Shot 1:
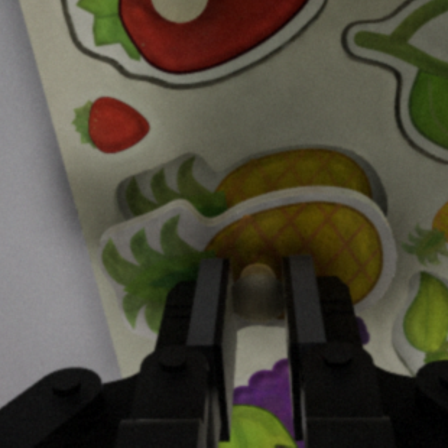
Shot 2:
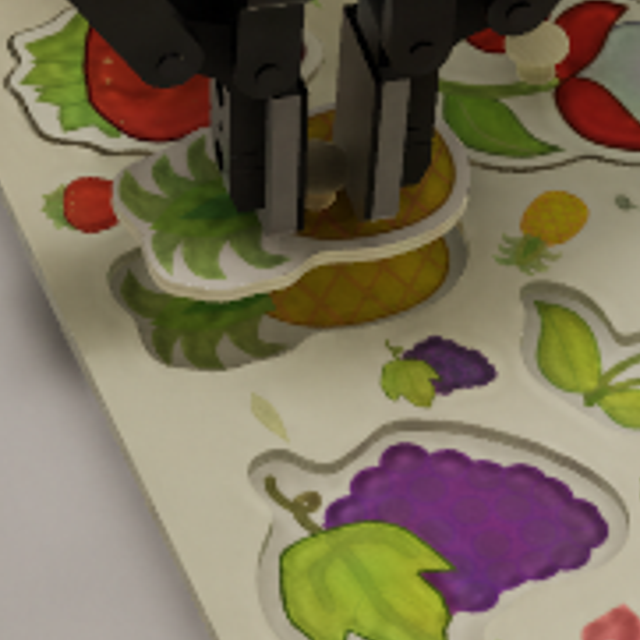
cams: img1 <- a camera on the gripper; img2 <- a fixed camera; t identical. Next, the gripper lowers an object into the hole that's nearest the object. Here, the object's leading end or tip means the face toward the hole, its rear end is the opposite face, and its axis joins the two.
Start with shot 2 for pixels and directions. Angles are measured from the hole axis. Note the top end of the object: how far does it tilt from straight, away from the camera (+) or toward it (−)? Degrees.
-5°
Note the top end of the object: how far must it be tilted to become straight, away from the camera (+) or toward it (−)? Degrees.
5°
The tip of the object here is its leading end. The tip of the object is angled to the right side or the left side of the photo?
It is angled to the left side.
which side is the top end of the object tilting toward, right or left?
right
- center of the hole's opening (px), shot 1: (249, 221)
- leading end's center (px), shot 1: (246, 259)
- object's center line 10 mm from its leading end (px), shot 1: (246, 285)
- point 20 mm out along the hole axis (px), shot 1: (243, 259)
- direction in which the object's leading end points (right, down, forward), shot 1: [0.09, -0.46, 0.88]
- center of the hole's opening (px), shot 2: (295, 272)
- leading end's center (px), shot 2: (296, 197)
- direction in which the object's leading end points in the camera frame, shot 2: [-0.13, 0.62, 0.78]
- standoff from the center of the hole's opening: 20.4 mm
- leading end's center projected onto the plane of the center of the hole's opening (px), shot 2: (299, 271)
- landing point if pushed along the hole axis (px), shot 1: (253, 221)
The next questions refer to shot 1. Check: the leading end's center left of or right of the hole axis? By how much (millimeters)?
right, 0.8 mm
